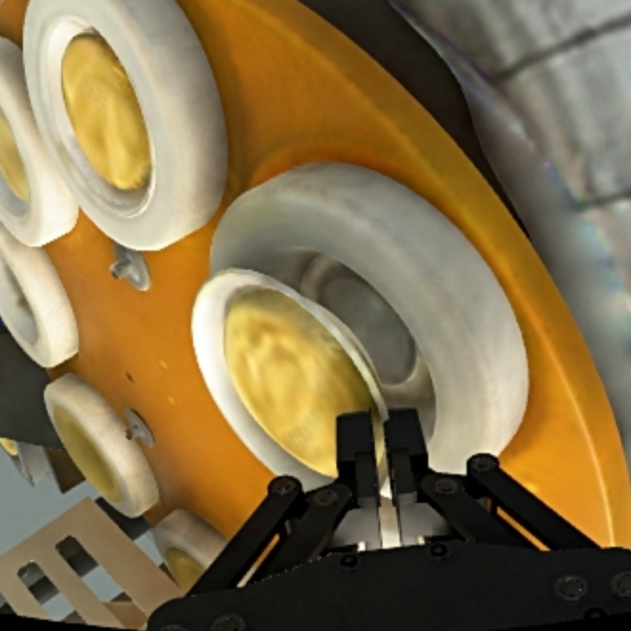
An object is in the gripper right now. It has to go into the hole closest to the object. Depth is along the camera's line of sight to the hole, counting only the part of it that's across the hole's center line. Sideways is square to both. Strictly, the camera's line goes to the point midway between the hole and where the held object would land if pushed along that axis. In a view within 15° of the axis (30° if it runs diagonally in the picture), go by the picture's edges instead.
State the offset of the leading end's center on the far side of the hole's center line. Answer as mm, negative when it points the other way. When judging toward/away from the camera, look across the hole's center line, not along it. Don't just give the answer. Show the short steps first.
Leading end at (318, 369), hole at (332, 361)
Gap along the axis ≈ 2.4 mm
Pushed straight in, it lands at (323, 365)
Its miss has a component of 8.9 px further from the camera
Scale that way ≈ 1.92 px/mm
Offset = 8.9 / 1.92 = 4.6 mm
=> 4.6
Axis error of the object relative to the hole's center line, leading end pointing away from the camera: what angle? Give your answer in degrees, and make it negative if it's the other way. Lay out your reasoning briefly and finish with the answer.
If it were straight, the object would be seen about 58° from end-on
It's seen about 56° from end-on
Its back end leans 58 - 56 = 2° nearer to the camera, so its leading end points further from the camera
=> 2
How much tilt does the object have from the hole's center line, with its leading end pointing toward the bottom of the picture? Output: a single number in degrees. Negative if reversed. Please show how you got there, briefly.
Leading end at (318, 369)
10 mm back along its center line: (293, 387)
If it were straight, that would be at (293, 387)
The difference has a component of 0.1 px toward the top of the picture
At about 3.64 px/mm, that's 0.1 / 3.64 = 0.0 mm
Its back end leans asin(0.0 / 10) = 0° that way
=> 0
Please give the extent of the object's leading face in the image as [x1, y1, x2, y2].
[256, 290, 387, 440]
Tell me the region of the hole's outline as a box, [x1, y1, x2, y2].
[246, 247, 435, 462]
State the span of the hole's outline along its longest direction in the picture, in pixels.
251
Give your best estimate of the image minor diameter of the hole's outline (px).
138
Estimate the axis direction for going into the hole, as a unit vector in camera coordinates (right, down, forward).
[0.67, -0.36, 0.65]
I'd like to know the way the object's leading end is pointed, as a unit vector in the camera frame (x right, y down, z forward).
[0.65, -0.34, 0.68]
